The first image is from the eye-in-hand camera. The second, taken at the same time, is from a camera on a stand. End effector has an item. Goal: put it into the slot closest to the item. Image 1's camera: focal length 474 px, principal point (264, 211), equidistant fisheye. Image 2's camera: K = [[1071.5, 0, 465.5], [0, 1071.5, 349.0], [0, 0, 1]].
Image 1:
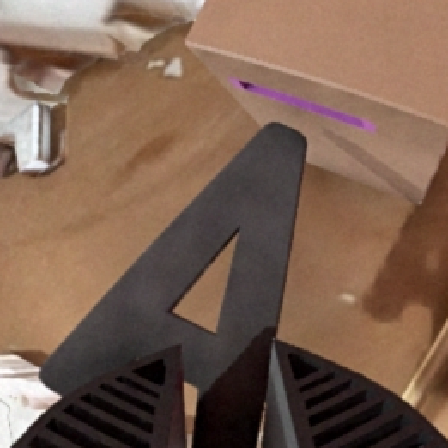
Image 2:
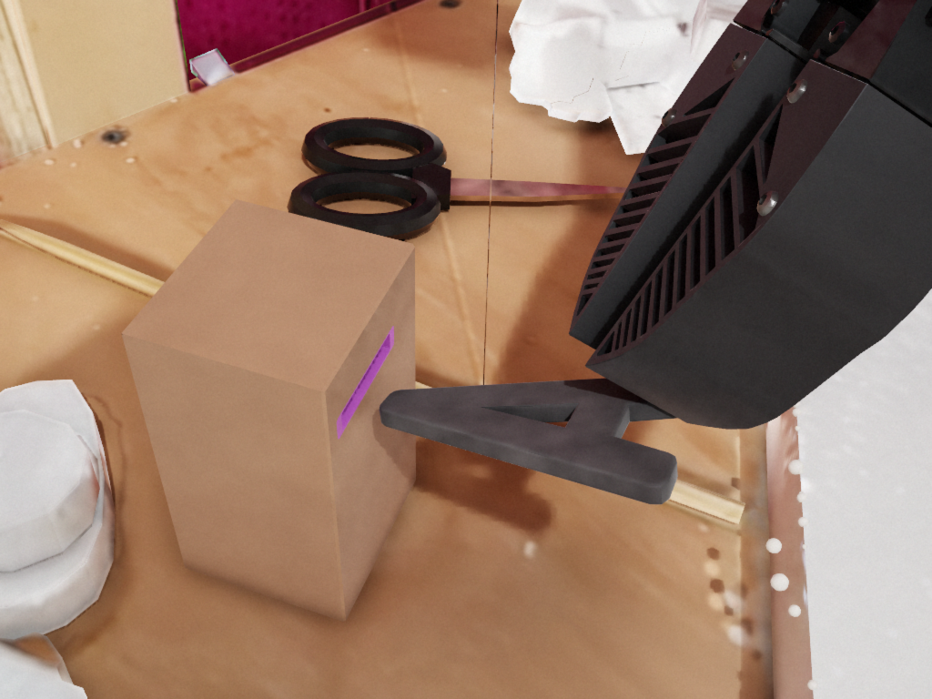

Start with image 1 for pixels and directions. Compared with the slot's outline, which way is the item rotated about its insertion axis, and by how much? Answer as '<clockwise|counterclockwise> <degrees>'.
clockwise 15

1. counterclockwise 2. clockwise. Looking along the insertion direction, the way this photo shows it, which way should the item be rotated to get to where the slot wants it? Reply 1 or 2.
1

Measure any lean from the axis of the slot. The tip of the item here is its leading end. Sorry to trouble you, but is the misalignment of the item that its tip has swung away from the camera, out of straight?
Yes

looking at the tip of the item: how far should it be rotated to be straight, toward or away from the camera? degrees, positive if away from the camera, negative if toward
-14°

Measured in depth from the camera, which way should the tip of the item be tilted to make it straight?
Toward the camera

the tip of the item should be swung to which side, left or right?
left

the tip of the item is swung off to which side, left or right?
right

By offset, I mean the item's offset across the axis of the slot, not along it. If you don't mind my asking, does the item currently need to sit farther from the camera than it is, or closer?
closer

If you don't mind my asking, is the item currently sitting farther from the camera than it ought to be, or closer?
farther

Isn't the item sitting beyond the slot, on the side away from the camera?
Yes
